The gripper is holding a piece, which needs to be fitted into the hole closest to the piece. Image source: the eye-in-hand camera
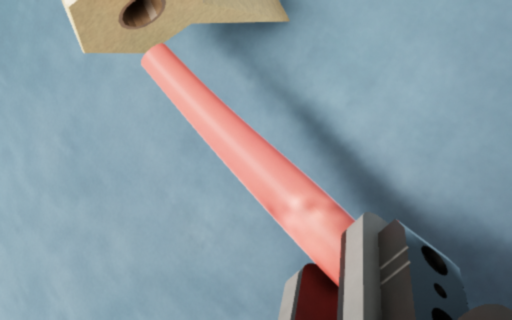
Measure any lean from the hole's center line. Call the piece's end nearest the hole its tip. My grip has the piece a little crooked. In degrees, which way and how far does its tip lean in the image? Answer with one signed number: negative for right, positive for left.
17°
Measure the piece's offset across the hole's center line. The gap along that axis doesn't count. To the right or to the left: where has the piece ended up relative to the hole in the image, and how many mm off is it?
To the left, 2.0 mm
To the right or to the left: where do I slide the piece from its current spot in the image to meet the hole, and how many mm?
To the right, 2.0 mm
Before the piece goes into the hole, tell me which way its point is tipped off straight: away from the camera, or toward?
Toward
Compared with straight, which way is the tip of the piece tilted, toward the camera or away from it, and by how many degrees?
Toward the camera, 5°
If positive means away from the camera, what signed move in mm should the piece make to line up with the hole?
-3.4 mm
